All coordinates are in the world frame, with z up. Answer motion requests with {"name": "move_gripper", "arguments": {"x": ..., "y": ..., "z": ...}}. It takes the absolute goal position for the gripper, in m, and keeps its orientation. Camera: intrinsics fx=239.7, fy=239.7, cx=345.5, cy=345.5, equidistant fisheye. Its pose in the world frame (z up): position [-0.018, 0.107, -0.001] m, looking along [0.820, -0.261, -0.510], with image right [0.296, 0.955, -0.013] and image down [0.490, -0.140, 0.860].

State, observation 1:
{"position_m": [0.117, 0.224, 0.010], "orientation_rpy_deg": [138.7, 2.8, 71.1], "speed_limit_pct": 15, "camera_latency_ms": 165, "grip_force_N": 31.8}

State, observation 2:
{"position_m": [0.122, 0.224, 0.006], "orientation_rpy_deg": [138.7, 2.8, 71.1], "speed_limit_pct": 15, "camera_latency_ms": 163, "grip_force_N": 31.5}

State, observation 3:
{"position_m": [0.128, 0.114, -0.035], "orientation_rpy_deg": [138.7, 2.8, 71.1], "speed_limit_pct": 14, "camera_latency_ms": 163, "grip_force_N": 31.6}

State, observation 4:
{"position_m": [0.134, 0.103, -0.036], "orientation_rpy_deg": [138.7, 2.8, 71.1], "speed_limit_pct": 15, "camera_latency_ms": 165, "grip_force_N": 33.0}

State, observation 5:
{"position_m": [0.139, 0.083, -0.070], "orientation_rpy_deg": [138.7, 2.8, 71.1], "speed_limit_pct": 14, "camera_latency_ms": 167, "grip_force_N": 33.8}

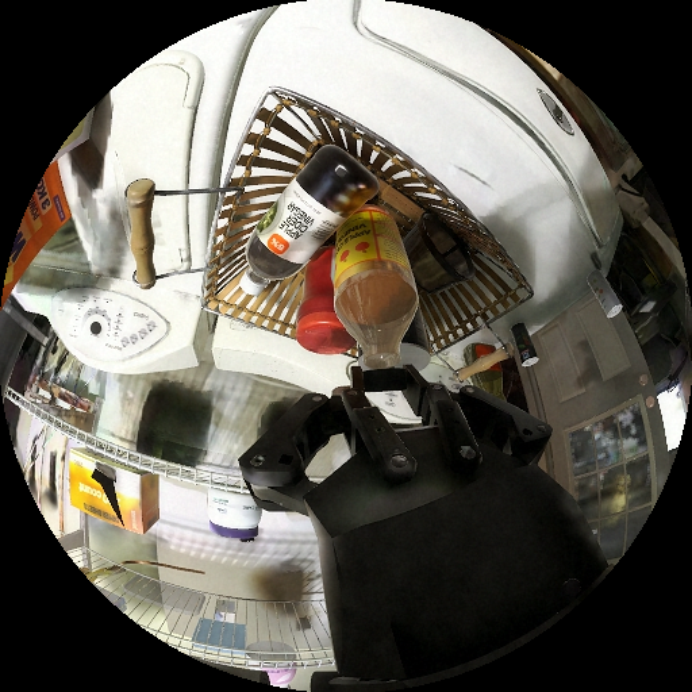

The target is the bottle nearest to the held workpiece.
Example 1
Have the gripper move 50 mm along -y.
{"name": "move_gripper", "arguments": {"x": 0.139, "y": 0.033, "z": -0.070}}
